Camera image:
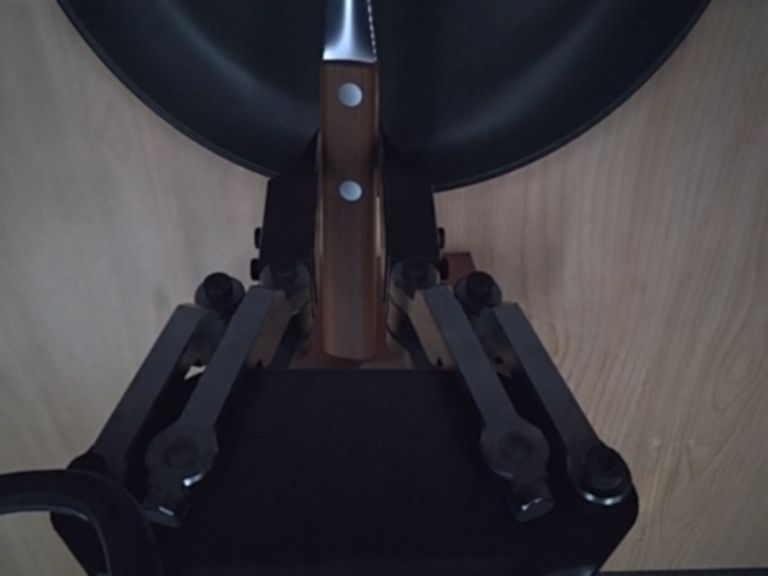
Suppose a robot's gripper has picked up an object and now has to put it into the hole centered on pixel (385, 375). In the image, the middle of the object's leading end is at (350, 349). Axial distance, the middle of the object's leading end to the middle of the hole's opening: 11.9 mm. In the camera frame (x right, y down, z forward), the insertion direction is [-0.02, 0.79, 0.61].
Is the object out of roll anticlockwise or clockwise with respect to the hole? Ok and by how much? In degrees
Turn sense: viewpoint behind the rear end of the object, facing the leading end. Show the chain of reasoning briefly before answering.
Across its leading end, its midline runs from (326, 345) to (374, 352)
Matched to the hole, that would run from (325, 350) to (374, 347)
So it's rolled about 17° clockwise
Answer: clockwise, 17 deg
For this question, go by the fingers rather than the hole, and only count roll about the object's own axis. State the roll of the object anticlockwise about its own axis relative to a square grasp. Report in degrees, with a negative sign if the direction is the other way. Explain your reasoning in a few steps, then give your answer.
Across its leading end, its midline runs from (326, 345) to (374, 352)
Square in the fingers, that would run from (325, 349) to (374, 349)
So it's rolled about 13° clockwise
Answer: -13
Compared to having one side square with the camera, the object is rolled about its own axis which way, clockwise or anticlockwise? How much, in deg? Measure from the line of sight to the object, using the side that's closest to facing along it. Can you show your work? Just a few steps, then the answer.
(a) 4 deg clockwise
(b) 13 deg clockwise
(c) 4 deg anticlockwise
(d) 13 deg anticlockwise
Across its leading end, its midline runs from (326, 345) to (374, 352)
Square to the camera, that would run from (325, 349) to (374, 349)
So it's rolled about 13° clockwise
Answer: b
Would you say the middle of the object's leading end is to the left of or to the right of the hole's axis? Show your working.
Leading end at (350, 349), hole at (385, 375)
Gap along the axis ≈ 11.9 mm
Pushed straight in, it lands at (350, 374)
Its miss has a component of 35.6 px to the left
Scale that way ≈ 2.91 px/mm
Offset = 35.6 / 2.91 = 12.2 mm
Answer: left
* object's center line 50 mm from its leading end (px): (349, 222)
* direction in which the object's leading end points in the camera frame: [-0.03, 0.79, 0.61]
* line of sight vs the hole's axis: 46 deg
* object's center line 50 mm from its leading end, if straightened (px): (349, 221)
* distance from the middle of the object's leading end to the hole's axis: 12.2 mm
